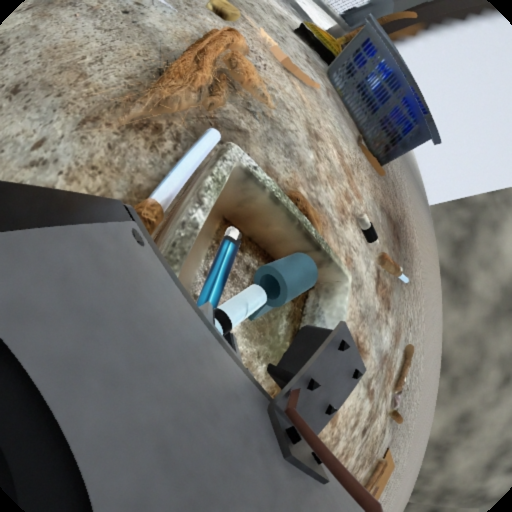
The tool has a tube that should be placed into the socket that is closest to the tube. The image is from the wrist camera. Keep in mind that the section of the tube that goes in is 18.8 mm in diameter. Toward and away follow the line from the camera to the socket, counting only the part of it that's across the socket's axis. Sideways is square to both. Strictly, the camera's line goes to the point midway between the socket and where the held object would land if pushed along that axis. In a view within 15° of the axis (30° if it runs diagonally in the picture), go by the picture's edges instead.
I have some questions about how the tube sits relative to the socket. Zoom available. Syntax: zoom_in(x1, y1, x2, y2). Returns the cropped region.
zoom_in(200, 260, 310, 370)
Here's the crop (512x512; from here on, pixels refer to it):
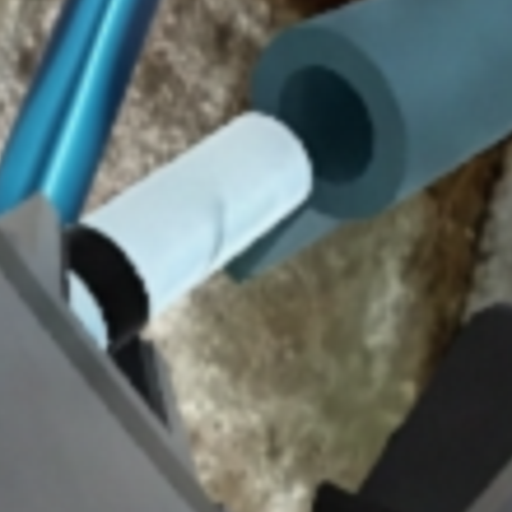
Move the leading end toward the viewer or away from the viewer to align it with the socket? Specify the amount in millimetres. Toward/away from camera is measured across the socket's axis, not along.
12.1 mm toward
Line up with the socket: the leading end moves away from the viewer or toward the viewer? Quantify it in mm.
12.1 mm toward
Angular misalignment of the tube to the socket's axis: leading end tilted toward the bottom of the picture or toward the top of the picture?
up
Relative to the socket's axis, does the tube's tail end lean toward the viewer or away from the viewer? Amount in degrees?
1.2 deg toward
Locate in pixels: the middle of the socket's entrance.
[324, 125]
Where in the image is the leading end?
[269, 160]
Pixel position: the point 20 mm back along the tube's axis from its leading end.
[196, 213]
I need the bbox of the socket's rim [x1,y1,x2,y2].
[278, 64, 374, 184]
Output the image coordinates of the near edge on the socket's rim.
[365, 104]
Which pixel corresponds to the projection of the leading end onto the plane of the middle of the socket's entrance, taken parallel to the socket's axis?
[285, 152]
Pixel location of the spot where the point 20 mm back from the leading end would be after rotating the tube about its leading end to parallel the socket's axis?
[187, 200]
